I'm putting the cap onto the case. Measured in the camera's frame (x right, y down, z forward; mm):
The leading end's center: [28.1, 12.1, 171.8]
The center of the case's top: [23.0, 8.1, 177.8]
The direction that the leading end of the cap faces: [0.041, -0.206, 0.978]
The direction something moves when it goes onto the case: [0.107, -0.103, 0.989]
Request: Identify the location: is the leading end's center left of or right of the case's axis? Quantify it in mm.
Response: 5.8 mm right
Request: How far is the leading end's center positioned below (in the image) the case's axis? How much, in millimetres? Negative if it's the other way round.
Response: 3.4
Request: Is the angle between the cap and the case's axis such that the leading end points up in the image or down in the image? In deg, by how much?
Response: 6.0° up
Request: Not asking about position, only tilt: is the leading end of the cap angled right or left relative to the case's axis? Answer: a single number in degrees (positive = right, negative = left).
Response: -3.7
